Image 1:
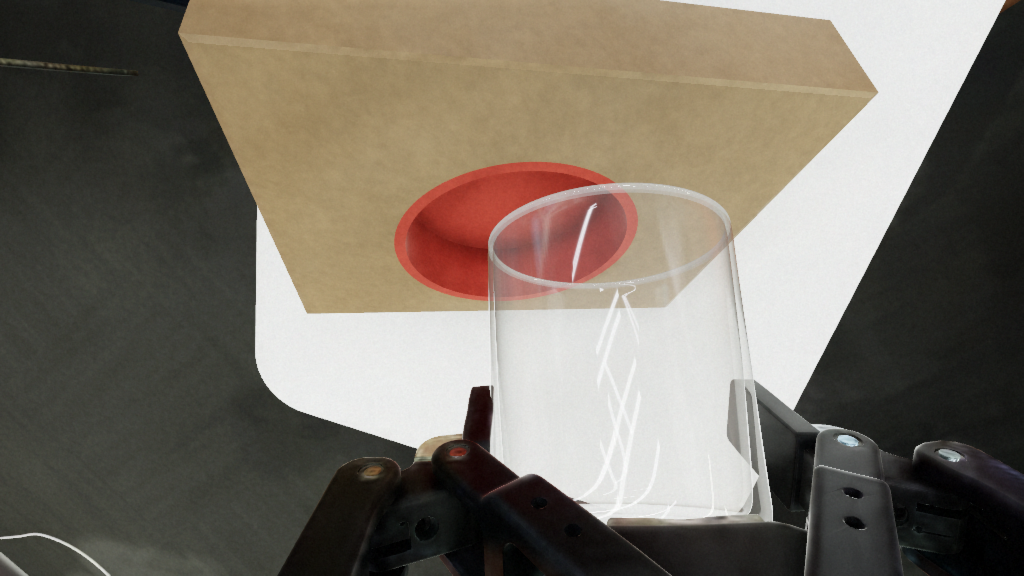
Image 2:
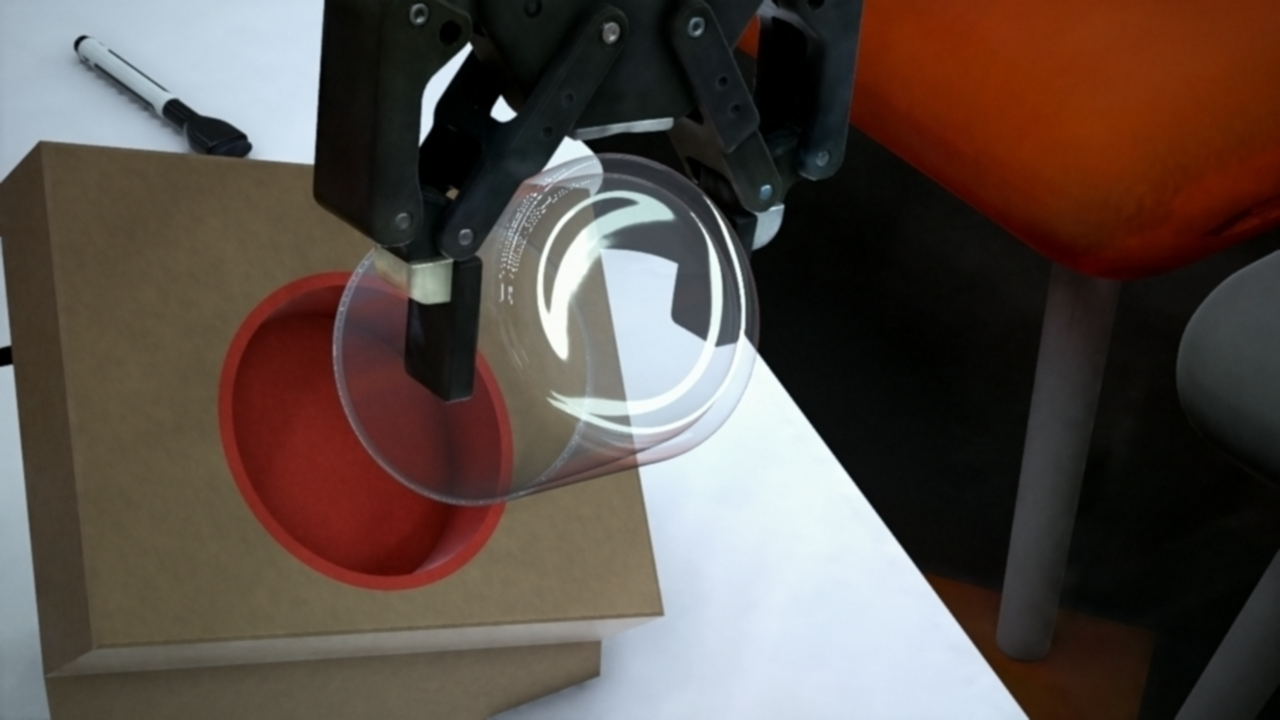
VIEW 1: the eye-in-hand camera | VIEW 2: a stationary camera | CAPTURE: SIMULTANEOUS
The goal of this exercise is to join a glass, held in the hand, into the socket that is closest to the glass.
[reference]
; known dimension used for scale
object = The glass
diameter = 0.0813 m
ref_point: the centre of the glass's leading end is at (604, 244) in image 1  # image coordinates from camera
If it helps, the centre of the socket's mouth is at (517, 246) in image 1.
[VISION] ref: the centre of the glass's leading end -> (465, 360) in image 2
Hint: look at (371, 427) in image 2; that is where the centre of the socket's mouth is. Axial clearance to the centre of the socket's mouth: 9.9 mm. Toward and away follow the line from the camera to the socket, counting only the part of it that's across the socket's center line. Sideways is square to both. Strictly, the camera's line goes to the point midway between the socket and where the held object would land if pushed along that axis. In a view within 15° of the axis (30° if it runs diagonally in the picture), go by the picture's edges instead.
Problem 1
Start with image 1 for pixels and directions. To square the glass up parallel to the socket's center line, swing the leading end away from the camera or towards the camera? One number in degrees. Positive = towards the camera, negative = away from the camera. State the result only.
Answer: -8

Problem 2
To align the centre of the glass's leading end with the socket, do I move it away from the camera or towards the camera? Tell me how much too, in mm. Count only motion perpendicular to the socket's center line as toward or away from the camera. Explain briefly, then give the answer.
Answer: Image 1: leading end at (604, 244), socket at (517, 246)
Image 2: leading end at (465, 360), socket at (371, 427)
Let g be the gap along the axis, d the offset away from image 1's camera, and s the offset to the right in image 1
s ≈ 31.1 mm
In image 1 it looks 3.1 mm out along the axis: 0.84 g + 0.54 d - 0.06 s = 3.1
In image 2 it looks -2.5 mm across the axis (down is positive): 0.99 d + 0.13 s = -2.5
Solving: g = 10.2 mm, d = -6.6 mm
Final answer: 6.6 mm away

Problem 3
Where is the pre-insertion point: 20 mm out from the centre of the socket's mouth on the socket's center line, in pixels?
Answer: (523, 292)

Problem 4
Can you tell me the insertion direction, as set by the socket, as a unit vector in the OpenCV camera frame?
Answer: [-0.10, -0.88, 0.47]

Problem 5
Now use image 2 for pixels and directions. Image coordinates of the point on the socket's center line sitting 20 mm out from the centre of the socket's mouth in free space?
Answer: (408, 405)

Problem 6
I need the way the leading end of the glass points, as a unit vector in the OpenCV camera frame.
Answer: [-0.54, 0.15, 0.83]

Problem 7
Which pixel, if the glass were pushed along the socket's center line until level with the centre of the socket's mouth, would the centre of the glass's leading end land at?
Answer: (447, 371)

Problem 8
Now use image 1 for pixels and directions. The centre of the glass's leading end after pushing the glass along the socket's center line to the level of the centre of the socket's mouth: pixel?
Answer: (599, 221)
